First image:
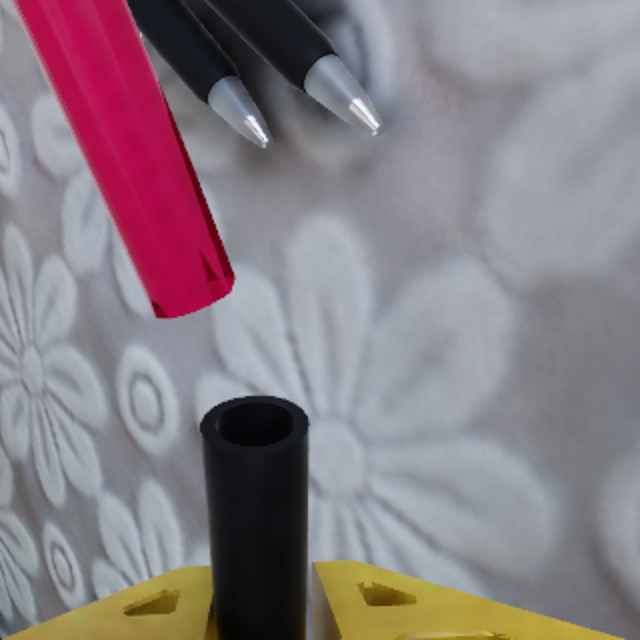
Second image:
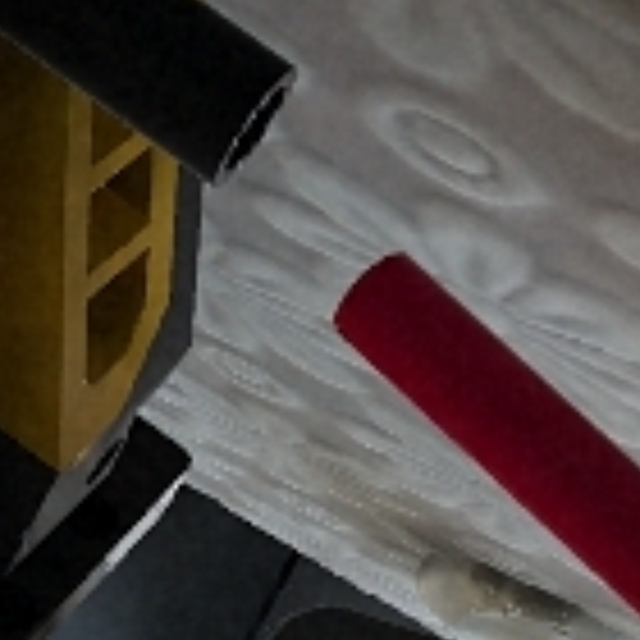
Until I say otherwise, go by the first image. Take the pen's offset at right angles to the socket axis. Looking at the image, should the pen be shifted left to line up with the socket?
No

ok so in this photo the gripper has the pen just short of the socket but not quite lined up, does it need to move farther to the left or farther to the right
farther to the right

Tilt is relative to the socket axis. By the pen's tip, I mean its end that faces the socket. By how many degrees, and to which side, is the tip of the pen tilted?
19° to the right

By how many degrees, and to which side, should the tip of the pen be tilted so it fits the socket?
19° to the left

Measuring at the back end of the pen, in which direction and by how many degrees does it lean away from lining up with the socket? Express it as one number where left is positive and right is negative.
+19°

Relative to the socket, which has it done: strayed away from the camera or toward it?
toward

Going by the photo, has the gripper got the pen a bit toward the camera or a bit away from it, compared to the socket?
A bit toward the camera, 3 mm.

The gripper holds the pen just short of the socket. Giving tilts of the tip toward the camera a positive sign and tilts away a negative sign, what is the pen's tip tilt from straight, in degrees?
+7°

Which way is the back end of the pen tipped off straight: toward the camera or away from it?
The back end is tipped away from the camera.
